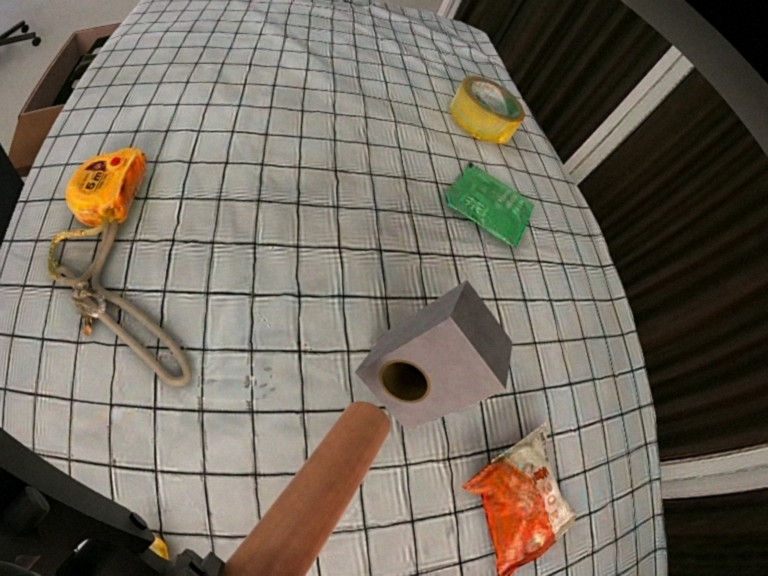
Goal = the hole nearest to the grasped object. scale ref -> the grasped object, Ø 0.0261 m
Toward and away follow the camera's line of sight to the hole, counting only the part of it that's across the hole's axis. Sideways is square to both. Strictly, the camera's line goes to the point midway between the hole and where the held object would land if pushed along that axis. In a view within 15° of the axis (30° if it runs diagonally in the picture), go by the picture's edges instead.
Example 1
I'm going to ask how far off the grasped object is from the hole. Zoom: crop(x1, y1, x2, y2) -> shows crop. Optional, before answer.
crop(230, 290, 510, 570)
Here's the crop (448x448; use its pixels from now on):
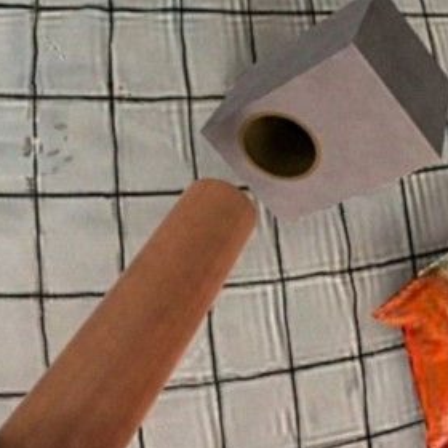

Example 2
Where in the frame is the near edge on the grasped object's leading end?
[235, 183]

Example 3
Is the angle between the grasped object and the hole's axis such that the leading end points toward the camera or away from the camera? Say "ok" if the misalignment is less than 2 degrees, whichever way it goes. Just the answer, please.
away

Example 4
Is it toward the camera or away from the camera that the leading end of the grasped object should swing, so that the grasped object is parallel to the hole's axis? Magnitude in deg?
toward, 3 degrees

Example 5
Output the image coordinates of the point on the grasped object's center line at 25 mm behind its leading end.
[188, 257]

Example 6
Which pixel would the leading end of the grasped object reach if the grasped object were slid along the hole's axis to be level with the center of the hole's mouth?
[254, 153]

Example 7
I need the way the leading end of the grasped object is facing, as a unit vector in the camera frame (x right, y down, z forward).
[0.35, -0.33, 0.87]

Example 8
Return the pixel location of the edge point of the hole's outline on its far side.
[264, 171]

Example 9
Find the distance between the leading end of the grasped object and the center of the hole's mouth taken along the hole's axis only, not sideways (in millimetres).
30.9 mm

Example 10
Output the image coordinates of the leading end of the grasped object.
[220, 207]

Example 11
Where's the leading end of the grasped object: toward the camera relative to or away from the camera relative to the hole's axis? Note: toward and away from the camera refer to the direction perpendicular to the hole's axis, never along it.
away

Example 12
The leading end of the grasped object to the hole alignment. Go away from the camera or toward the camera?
toward
